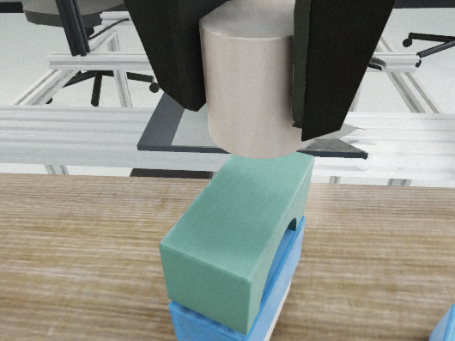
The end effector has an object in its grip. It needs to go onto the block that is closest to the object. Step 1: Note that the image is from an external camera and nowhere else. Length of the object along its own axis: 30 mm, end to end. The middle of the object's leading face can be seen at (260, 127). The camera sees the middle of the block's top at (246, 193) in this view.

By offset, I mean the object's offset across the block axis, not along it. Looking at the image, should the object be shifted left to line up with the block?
Yes

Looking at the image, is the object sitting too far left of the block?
No

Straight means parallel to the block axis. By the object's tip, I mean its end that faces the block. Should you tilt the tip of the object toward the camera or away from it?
toward

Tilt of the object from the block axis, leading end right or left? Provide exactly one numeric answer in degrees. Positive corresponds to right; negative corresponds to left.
+1

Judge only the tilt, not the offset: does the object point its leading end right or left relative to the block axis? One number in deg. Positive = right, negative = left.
+1

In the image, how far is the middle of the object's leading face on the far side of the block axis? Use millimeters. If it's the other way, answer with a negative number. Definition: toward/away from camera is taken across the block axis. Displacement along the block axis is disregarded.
-3

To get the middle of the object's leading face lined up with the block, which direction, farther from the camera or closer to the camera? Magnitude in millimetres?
3 mm farther
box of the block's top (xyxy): [156, 137, 316, 282]
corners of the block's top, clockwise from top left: (243, 137), (316, 155), (251, 282), (156, 242)
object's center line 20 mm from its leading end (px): (261, 57)
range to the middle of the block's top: 11.9 cm
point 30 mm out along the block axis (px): (247, 114)
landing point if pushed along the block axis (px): (257, 200)
